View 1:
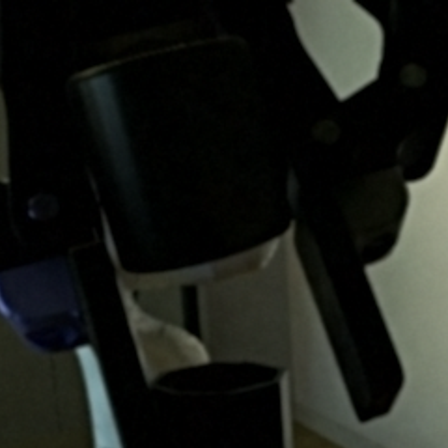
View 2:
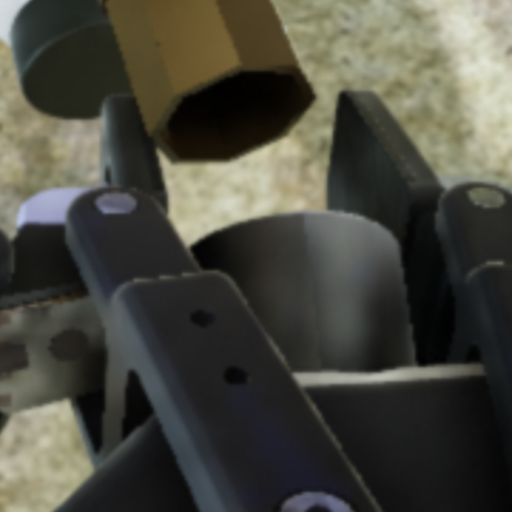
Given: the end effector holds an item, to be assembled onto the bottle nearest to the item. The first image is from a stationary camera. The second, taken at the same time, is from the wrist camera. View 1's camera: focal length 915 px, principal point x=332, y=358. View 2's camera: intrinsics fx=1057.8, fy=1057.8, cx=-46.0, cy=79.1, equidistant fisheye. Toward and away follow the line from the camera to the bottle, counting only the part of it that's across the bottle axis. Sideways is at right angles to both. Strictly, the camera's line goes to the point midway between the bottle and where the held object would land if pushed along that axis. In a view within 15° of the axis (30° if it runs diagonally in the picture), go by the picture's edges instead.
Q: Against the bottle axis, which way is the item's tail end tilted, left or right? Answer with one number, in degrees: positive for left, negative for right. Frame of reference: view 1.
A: 11
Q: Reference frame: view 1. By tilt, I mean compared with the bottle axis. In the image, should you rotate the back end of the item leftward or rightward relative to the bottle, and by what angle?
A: Rightward, 11°
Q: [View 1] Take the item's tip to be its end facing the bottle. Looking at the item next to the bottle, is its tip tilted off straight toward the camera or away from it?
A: Its tip is tilted off away from the camera.
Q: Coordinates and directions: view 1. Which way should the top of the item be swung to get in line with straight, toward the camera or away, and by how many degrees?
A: Away from the camera, 3°
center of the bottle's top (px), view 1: x=219, y=376
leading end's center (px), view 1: x=209, y=249
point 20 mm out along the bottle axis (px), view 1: x=210, y=266
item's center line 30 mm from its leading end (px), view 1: x=159, y=75
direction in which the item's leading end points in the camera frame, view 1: [0.23, 0.93, 0.30]
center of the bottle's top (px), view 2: x=234, y=117
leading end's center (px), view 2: x=284, y=258
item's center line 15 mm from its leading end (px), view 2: x=295, y=365
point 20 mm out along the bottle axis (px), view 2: x=277, y=238
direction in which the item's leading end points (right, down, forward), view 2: [0.04, -0.83, 0.56]
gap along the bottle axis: 23.1 mm
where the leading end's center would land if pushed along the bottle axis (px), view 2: x=234, y=117
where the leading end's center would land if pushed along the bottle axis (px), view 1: x=219, y=376
